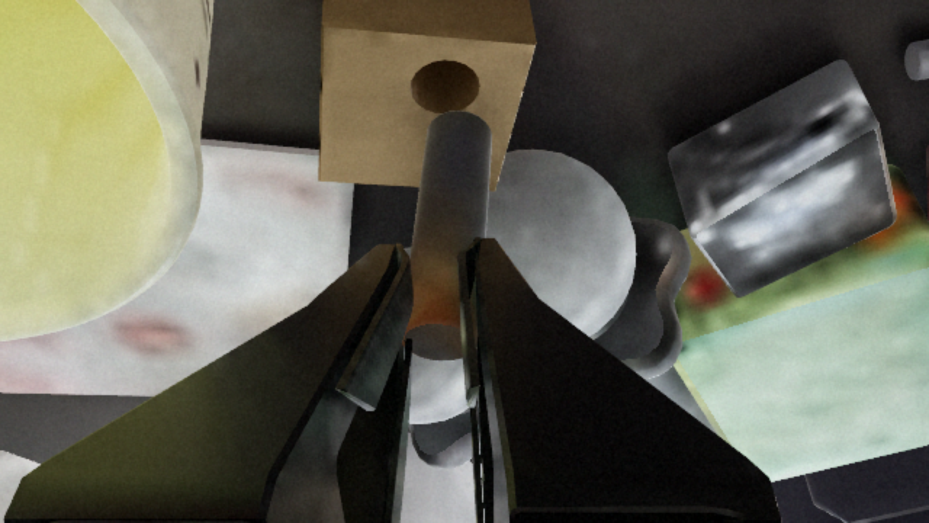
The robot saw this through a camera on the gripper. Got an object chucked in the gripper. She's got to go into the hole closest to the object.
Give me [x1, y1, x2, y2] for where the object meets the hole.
[300, 20, 630, 350]
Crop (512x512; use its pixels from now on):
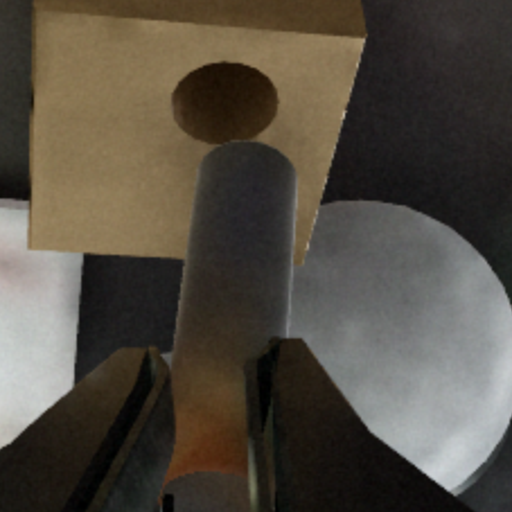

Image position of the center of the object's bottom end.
(247, 175)

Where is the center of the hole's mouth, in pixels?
(224, 104)

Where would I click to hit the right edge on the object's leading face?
(298, 176)

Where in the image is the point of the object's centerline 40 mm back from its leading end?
(221, 438)

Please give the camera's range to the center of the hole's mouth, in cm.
16.8 cm

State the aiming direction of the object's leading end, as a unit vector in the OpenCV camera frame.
[0.07, -0.80, 0.60]

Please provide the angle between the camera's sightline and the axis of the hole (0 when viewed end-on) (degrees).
42 deg

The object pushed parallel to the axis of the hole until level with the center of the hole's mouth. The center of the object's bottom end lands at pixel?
(242, 123)

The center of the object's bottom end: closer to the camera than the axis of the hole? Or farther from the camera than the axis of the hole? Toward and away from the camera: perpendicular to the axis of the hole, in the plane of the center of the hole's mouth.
farther

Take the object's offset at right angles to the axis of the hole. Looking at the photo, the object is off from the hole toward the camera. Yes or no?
No

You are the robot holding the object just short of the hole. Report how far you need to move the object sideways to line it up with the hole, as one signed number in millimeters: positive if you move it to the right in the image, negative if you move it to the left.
-2 mm

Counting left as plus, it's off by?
-2 mm

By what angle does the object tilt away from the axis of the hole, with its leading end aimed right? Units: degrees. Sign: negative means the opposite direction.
7

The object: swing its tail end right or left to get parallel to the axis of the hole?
right
